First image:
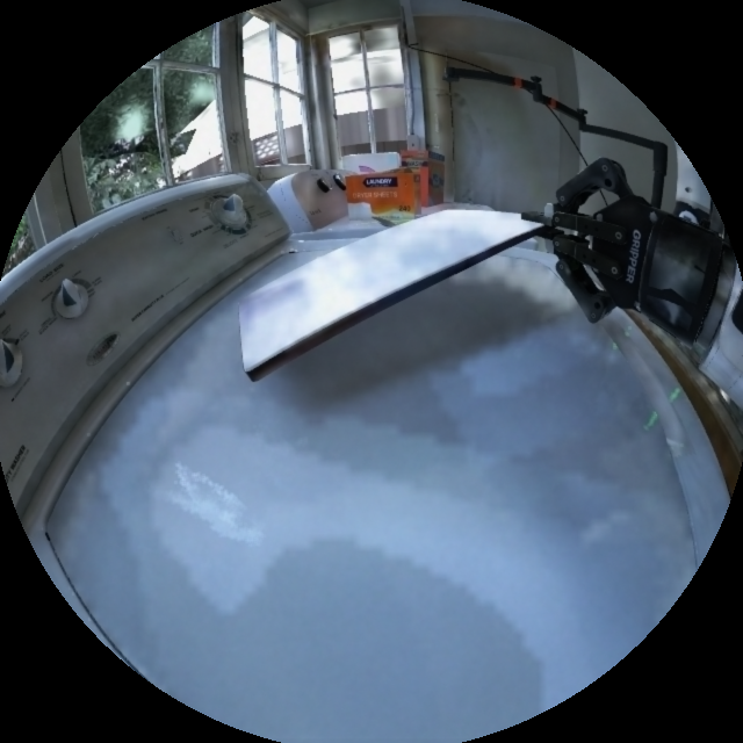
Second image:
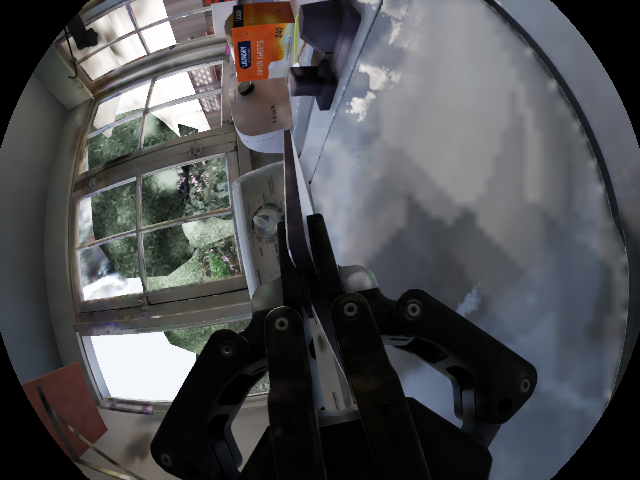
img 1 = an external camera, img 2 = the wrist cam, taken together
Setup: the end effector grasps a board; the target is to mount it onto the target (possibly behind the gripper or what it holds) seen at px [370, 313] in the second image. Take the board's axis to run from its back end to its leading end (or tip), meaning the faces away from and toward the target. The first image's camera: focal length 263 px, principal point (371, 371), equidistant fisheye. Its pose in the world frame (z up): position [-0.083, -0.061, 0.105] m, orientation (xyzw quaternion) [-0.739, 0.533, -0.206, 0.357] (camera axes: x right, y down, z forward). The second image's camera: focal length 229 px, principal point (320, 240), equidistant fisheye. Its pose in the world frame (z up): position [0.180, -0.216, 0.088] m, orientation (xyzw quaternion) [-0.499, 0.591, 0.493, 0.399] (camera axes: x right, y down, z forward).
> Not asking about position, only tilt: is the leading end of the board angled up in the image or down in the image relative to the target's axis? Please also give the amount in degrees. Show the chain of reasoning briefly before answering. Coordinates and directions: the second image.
Leading end at (331, 290)
10 mm back along its center line: (321, 292)
If it were straight, that would be at (321, 292)
The difference has a component of 0.1 px up in the image
At about 1.02 px/mm, that's 0.1 / 1.02 = 0.1 mm
Its back end leans asin(0.1 / 10) = 1° that way, so its leading end points down in the image
Answer: Down, 1°

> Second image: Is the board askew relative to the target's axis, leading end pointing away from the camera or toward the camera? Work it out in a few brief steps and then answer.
If it were straight, the board would be seen about 79° from end-on
It's seen about 92° from end-on
Its back end leans 92 - 79 = 13° away from the camera, so its leading end points toward the camera
Answer: Toward

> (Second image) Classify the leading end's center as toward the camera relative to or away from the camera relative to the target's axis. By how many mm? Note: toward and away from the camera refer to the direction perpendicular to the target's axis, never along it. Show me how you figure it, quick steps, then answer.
The second image: leading end at (331, 290), target at (370, 313)
The first image: leading end at (397, 252), target at (382, 311)
Let g be the gap along the axis, d the offset away from the second image's camera, and s the offset downward in the second image
s ≈ -33.1 mm
In the second image it looks 29.9 mm out along the axis: 0.94 g + 0.33 d + 0.02 s = 29.9
In the first image it looks 15.4 mm across the axis (right is positive): -1.0 d - 0.02 s = 15.4
Solving: g = 37.7 mm, d = -14.7 mm
Answer: Toward, 14.7 mm
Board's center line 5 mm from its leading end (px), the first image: (395, 247)
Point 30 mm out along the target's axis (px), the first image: (380, 275)
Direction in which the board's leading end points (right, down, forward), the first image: [0.30, 0.73, 0.62]
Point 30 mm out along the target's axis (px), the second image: (343, 320)
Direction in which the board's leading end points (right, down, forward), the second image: [0.97, -0.24, -0.02]
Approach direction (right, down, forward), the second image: [0.96, -0.18, 0.20]
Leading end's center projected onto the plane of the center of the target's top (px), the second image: (366, 281)
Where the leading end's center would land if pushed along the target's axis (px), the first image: (398, 293)

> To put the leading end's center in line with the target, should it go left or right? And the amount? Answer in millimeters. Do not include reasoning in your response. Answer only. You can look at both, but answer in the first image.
Left, 14.1 mm

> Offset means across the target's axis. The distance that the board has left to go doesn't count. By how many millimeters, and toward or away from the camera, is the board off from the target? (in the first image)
33.4 mm away from the camera.

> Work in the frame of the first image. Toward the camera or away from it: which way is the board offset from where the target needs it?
Away
